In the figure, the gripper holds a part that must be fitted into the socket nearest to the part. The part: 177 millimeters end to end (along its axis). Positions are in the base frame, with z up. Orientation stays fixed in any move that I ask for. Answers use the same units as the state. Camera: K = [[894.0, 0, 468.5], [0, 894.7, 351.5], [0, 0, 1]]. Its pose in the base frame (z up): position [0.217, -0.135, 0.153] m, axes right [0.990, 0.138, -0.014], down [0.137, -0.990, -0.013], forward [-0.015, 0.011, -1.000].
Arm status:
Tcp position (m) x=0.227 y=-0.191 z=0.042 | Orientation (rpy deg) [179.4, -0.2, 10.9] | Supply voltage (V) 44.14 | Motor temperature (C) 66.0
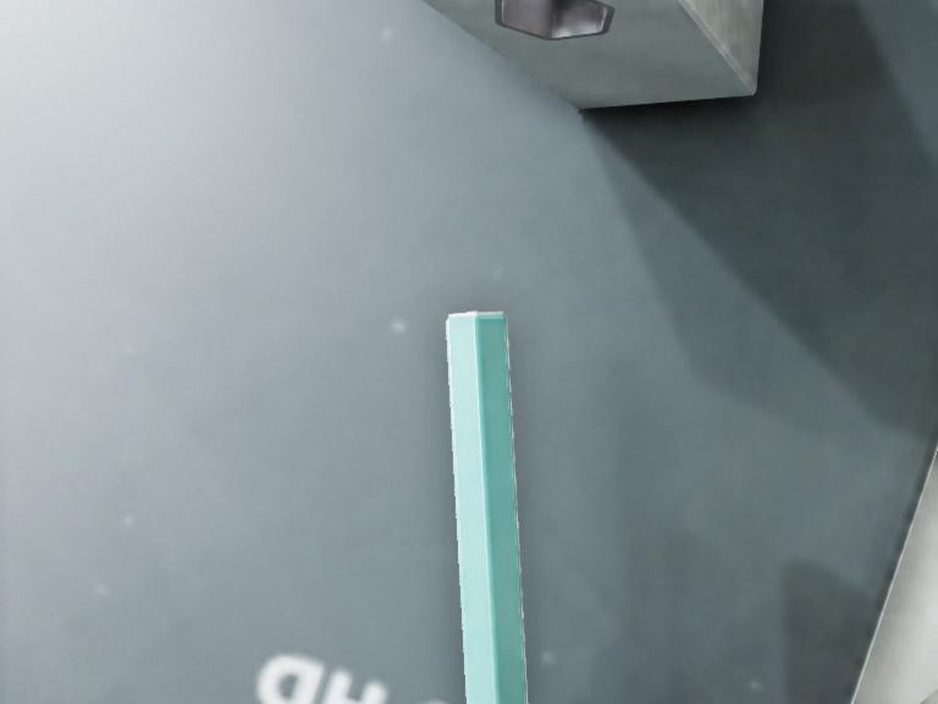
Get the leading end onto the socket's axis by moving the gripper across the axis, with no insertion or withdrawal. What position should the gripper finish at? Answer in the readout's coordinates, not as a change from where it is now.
x=0.233 y=-0.191 z=0.044

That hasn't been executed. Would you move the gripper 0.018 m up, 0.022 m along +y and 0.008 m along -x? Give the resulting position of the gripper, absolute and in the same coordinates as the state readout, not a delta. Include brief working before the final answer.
Now at x=0.227 y=-0.191 z=0.042
Move by x=-0.008 y=0.022 z=0.018
x: 0.227 - 0.008 = 0.219
y: -0.191 + 0.022 = -0.169
z: 0.042 + 0.018 = 0.060
Answer: x=0.219 y=-0.169 z=0.060
